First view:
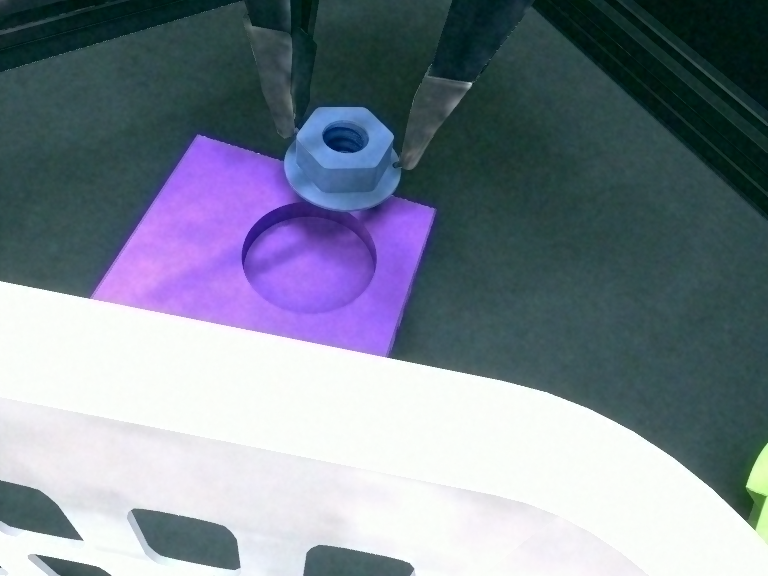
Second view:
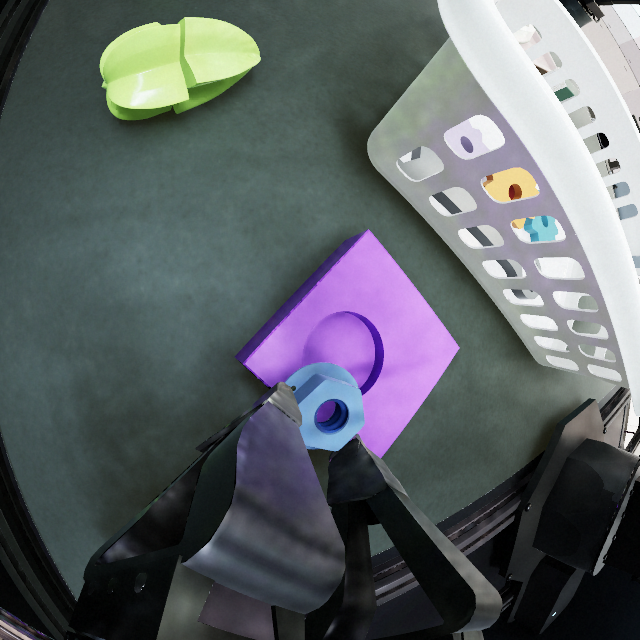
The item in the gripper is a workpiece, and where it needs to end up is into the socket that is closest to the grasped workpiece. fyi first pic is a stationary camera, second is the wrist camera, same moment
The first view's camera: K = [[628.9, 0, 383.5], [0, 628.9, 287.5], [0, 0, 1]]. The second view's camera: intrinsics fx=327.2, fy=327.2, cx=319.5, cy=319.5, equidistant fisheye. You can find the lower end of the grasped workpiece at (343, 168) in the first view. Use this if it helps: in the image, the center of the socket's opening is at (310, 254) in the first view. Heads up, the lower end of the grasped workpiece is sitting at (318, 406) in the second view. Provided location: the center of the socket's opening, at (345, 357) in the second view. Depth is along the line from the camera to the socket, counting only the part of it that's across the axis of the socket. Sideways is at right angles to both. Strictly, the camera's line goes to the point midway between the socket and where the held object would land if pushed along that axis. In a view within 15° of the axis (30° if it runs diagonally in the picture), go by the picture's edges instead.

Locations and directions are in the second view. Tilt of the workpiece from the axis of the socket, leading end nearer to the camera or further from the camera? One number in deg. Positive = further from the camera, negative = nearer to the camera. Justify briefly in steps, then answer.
Leading end at (318, 406)
10 mm back along its center line: (329, 414)
If it were straight, that would be at (330, 413)
The difference has a component of 0.1 px nearer to the camera
At about 2.55 px/mm, that's 0.1 / 2.55 = 0.0 mm
Its back end leans asin(0.0 / 10) = 0° that way
So: 0
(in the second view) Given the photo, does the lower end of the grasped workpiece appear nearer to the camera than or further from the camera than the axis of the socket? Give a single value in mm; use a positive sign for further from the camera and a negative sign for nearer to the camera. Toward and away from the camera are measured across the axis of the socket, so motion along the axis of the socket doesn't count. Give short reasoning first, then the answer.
The second view: leading end at (318, 406), socket at (345, 357)
The first view: leading end at (343, 168), socket at (310, 254)
Let g be the gap along the axis, d the offset away from the second view's camera, and s the offset downward in the second view
s ≈ 22.1 mm
In the second view it looks -5.5 mm out along the axis: 0.47 g + 0.87 d - 0.15 s = -5.5
In the first view it looks 25.4 mm out along the axis: 0.56 g - 0.01 d + 0.83 s = 25.4
Solving: g = 12.4 mm, d = -9.2 mm
So: -9.2
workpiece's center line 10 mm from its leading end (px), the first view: (345, 142)
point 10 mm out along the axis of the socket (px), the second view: (357, 359)
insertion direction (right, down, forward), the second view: [-0.39, 0.00, 0.92]
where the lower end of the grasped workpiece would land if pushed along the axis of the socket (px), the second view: (307, 399)
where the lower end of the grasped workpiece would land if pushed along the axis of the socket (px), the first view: (340, 195)
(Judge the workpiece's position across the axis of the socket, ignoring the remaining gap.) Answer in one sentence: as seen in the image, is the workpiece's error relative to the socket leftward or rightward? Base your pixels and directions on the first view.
Its error is rightward.
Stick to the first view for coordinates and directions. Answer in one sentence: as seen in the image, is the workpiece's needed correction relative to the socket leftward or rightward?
Its needed correction is leftward.
